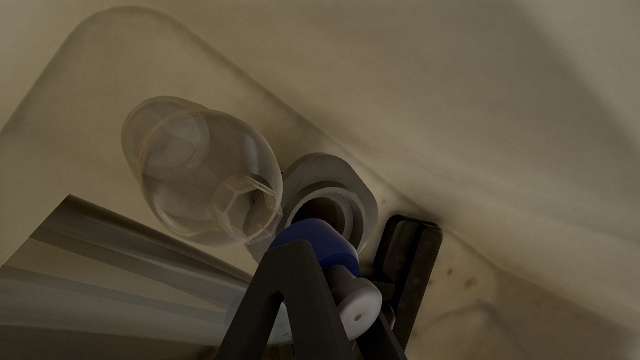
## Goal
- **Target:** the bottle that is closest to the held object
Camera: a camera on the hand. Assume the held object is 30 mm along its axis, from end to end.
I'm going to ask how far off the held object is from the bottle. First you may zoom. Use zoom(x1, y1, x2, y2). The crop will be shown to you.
zoom(180, 170, 370, 360)
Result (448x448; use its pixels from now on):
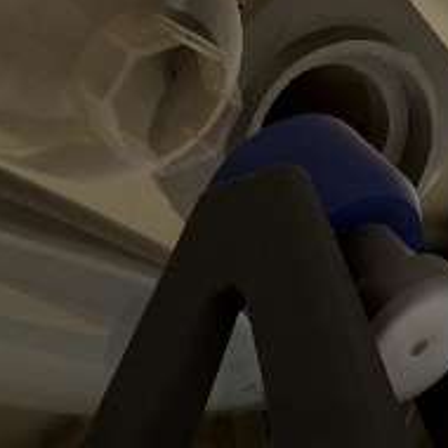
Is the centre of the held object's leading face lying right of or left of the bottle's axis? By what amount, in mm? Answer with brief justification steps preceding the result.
Leading end at [283, 199], bottle at [175, 105]
Gap along the axis ≈ 17.4 mm
Pushed straight on, it lands at [234, 157]
Its miss has a component of 58.1 px right
Scale that way ≈ 6.58 px/mm
Offset = 58.1 / 6.58 = 8.8 mm
Answer: right, 8.8 mm
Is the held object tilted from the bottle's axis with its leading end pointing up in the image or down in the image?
up
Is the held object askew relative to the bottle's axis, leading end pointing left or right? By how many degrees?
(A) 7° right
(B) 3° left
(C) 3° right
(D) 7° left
D
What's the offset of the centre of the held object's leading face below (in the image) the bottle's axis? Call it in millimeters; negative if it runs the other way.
9.4
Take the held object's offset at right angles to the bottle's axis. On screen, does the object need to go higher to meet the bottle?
Yes
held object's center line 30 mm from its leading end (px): [418, 347]
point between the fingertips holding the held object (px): [318, 211]
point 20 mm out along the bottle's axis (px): [227, 150]
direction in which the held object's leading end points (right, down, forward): [-0.54, -0.44, 0.72]
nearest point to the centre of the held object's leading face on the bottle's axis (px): [219, 144]
